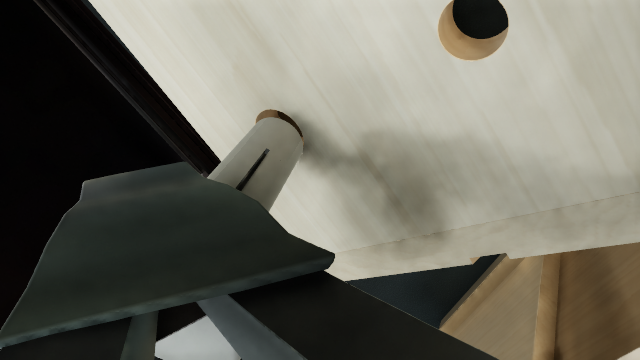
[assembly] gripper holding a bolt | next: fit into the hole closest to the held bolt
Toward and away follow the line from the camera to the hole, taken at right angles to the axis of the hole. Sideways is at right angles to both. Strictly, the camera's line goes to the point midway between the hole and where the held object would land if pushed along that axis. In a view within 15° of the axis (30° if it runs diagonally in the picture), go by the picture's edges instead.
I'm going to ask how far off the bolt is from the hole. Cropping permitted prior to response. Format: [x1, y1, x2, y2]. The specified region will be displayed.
[190, 60, 390, 260]
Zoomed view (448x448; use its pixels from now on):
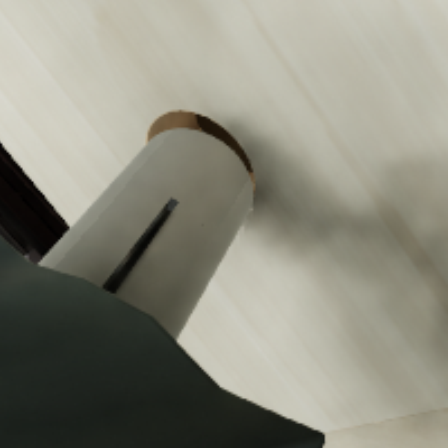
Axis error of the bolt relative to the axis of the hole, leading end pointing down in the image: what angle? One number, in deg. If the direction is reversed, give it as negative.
-6
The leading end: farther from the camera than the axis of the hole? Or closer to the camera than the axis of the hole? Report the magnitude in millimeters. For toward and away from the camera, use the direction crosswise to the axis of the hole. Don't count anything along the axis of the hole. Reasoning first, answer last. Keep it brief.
Leading end at (197, 180), hole at (199, 167)
Gap along the axis ≈ 6.3 mm
Pushed straight in, it lands at (224, 153)
Its miss has a component of 28.2 px closer to the camera
Scale that way ≈ 5.59 px/mm
Offset = 28.2 / 5.59 = 5.0 mm
=> 5.0 mm closer
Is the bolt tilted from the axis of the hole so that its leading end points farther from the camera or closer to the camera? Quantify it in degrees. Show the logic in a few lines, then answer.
Leading end at (197, 180)
20 mm back along its center line: (121, 285)
If it were straight, that would be at (97, 280)
The difference has a component of 10.8 px closer to the camera
At about 5.56 px/mm, that's 10.8 / 5.56 = 1.9 mm
Its rear end leans asin(1.9 / 20) = 5° that way, so its leading end points farther from the camera
=> 5° farther
